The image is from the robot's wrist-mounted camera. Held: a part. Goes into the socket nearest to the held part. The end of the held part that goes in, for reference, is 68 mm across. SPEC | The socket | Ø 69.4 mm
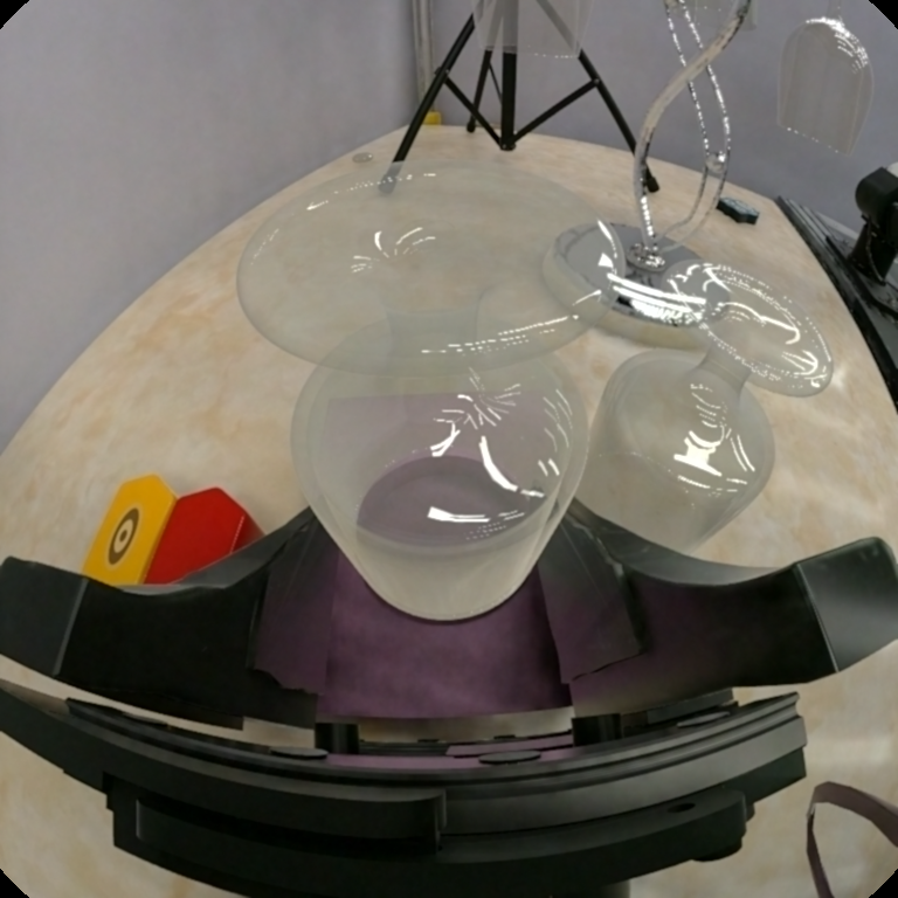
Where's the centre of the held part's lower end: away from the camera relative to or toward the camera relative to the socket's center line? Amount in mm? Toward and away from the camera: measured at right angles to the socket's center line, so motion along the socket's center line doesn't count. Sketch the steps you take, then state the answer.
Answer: Lower end at [444, 525], socket at [443, 533]
Gap along the axis ≈ 4.9 mm
Pushed straight in, it lands at [445, 531]
Its miss has a component of 1.7 px away from the camera
Scale that way ≈ 2.47 px/mm
Offset = 1.7 / 2.47 = 0.7 mm
Answer: Away, 0.7 mm
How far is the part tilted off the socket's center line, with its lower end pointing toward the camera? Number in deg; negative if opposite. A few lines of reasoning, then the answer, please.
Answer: If it were straight, the part would be seen about 25° from end-on
It's seen about 21° from end-on
Its top leans 25 - 21 = 4° toward the camera, so its lower end points away from the camera
Answer: -4
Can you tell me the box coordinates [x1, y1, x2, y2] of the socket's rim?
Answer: [350, 455, 537, 625]
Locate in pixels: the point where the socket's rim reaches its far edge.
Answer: [438, 455]
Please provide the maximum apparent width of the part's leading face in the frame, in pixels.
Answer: 187 px
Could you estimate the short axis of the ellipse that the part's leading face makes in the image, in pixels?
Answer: 173 px
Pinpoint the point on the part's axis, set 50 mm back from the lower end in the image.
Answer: [440, 453]
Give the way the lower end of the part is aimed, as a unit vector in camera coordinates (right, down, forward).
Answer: [0.01, 0.53, 0.85]
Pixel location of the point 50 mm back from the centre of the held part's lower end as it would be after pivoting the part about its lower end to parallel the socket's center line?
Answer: [439, 442]
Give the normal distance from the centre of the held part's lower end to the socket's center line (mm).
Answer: 0.9 mm
